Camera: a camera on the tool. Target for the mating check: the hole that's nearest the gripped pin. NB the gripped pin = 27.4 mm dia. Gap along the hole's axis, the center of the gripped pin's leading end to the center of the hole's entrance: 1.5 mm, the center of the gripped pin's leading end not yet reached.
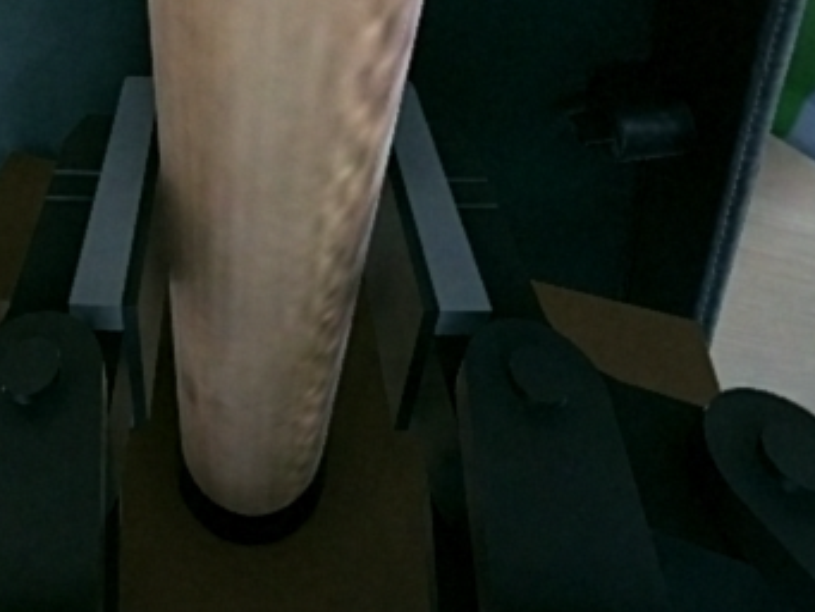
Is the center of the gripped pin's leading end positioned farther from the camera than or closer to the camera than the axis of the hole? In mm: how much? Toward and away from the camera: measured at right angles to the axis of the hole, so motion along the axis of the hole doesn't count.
Farther, 2.9 mm
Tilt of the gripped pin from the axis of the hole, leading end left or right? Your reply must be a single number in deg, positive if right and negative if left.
0
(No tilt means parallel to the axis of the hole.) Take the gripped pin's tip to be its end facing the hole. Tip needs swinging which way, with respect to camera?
Toward the camera.
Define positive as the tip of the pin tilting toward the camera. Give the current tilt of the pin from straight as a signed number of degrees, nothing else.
-5
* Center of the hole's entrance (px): (250, 452)
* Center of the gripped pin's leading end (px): (252, 432)
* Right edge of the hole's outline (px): (327, 463)
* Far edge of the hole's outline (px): (257, 375)
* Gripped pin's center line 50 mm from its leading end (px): (261, 295)
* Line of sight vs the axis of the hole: 25°
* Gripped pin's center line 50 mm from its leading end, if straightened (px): (265, 268)
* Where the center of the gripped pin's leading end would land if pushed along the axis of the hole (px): (251, 436)
